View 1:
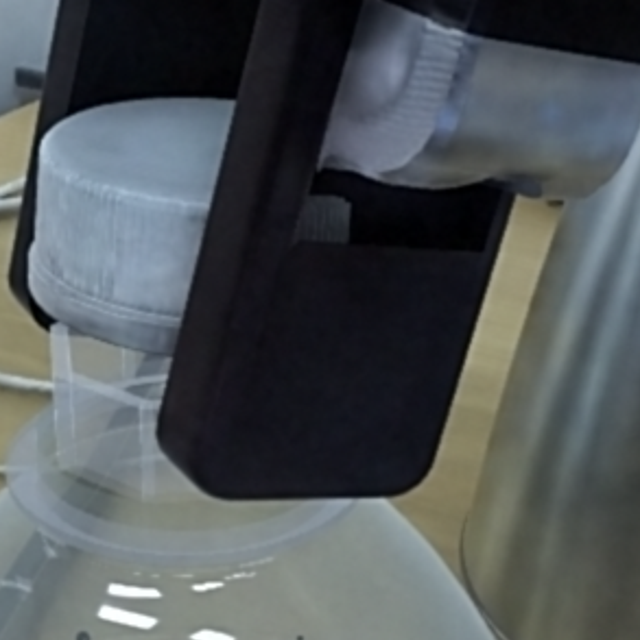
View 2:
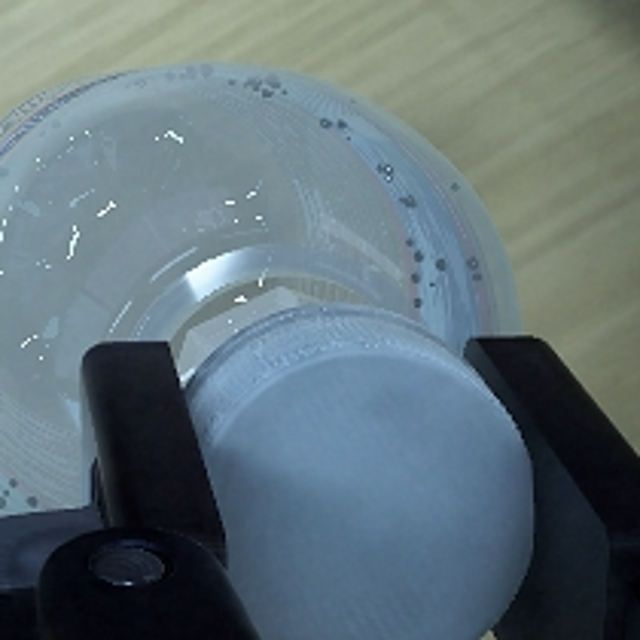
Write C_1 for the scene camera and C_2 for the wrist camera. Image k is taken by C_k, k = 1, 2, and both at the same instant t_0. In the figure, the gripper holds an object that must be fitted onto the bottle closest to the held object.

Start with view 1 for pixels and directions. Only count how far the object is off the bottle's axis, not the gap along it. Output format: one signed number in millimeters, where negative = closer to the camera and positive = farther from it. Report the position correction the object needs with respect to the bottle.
-2.5

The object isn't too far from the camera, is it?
Yes, it is.

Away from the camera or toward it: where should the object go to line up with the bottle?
Toward it

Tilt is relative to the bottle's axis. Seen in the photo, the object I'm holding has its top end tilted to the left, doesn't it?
No

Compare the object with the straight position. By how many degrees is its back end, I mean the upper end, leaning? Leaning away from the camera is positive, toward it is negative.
+2°

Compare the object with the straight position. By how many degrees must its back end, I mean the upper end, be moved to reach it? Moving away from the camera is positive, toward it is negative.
-2°

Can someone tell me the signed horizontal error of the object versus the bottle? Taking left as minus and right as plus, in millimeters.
+1.6 mm

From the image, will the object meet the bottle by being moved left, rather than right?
Yes
